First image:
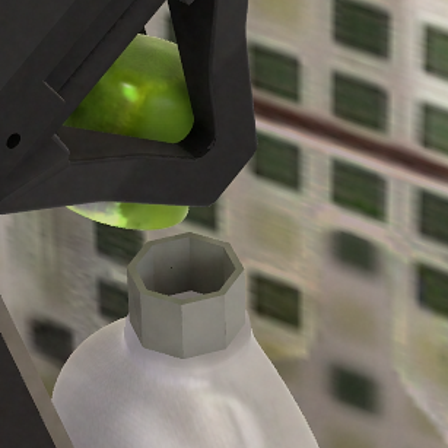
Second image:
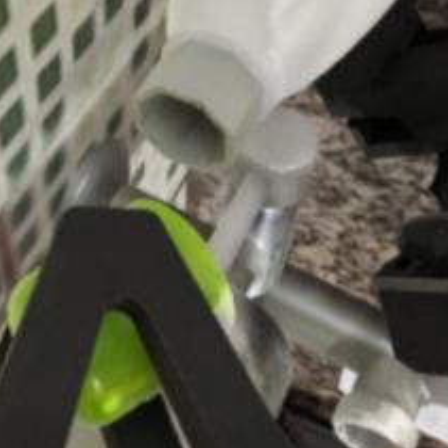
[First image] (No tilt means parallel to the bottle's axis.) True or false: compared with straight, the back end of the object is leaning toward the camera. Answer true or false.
false

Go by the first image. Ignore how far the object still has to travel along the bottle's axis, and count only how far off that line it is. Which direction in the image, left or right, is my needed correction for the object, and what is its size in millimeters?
Right, 12.3 mm

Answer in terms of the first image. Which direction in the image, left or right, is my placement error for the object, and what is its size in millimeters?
Left, 12.3 mm

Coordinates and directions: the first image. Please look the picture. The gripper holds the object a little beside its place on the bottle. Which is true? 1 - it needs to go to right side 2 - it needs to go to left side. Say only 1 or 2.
1

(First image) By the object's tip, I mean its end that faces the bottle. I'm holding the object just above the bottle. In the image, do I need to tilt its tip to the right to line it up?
Yes

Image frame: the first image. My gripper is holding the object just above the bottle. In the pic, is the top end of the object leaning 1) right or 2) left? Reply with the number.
1

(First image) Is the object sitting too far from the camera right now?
No
